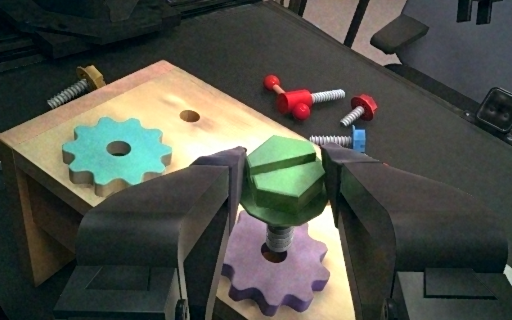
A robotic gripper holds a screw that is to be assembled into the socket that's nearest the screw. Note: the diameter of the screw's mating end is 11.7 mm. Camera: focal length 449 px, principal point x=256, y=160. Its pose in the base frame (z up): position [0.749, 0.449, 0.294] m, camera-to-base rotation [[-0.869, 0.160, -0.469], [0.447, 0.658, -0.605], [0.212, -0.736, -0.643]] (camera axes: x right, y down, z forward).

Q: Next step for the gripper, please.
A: Swing the screw's upper end 7.8° right and 15.2° away from the camera, pivoting on its lower end. Move the screw 2.5 mm toward the camera. Then guide it straight in.

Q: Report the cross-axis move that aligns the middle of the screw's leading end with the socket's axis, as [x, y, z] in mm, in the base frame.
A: [1.8, 1.7, 0.0]

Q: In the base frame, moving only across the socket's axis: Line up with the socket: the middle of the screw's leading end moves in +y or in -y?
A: +y

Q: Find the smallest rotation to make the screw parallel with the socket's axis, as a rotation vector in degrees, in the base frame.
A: [5, -16, 0]

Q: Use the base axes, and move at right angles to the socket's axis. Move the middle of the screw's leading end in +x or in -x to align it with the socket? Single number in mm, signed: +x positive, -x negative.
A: +1.8
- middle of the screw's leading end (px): x=277, y=241
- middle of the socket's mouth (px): x=274, y=251
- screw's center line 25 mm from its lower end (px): x=280, y=213
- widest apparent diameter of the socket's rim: 27 px
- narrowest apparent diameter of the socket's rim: 21 px
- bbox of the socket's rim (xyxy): [261, 240, 287, 262]
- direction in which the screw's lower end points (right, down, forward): [0.01, 0.60, 0.80]
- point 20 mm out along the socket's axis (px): x=285, y=222
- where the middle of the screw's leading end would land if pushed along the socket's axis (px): x=275, y=247
